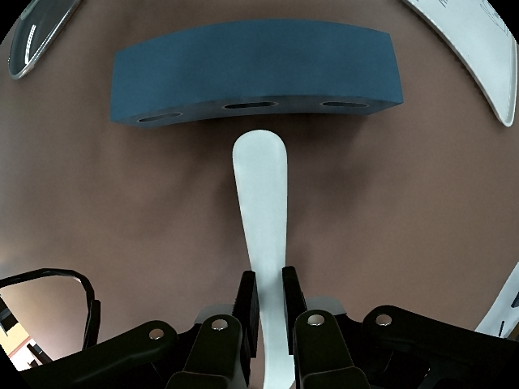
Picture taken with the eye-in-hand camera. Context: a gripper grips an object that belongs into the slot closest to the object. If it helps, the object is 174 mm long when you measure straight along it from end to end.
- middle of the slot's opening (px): [250, 105]
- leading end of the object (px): [257, 130]
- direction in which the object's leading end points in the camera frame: [-0.08, -1.00, 0.00]
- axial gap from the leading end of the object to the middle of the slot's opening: 14.3 mm
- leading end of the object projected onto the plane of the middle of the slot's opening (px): [255, 100]
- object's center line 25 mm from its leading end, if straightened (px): [260, 184]

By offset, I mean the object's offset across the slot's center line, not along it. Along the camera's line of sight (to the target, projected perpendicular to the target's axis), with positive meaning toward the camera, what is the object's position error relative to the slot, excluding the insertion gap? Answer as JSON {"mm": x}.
{"mm": 8.7}

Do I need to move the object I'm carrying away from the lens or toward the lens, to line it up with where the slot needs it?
I need to move it away from the lens.

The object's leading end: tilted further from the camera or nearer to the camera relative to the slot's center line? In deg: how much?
10° further

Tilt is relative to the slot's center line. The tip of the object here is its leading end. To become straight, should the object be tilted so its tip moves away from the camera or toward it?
It should be tilted so its tip moves toward the camera.
